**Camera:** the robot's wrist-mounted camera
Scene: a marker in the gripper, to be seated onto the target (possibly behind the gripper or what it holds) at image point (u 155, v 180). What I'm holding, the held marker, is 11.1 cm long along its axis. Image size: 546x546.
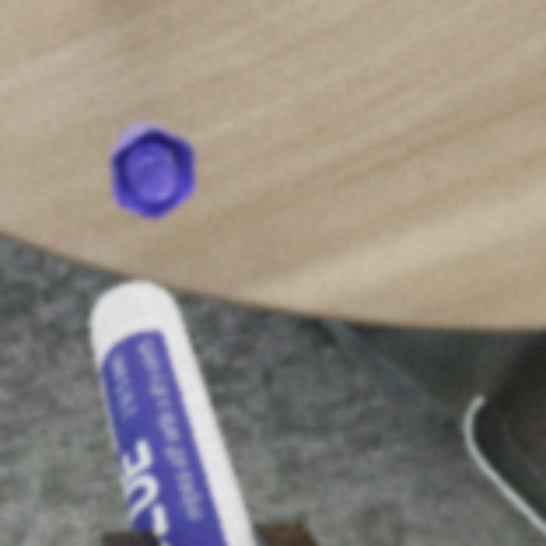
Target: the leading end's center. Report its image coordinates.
[133, 320]
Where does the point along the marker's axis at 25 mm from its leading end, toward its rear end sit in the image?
[154, 394]
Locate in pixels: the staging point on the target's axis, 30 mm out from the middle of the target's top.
[172, 212]
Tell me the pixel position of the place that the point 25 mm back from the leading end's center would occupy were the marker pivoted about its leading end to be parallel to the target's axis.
[146, 366]
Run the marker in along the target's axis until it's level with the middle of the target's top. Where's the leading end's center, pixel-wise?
[118, 265]
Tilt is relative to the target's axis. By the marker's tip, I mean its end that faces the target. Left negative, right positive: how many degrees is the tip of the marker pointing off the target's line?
-4°
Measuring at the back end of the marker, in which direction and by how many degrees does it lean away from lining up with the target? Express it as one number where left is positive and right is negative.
-4°
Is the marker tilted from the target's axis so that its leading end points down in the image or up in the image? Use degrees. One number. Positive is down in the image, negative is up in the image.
-13
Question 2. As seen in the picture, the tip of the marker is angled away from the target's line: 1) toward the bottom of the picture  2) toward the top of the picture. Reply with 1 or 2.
2
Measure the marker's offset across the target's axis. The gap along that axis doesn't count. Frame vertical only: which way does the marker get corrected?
Toward the top
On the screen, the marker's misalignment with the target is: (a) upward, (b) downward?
(b) downward
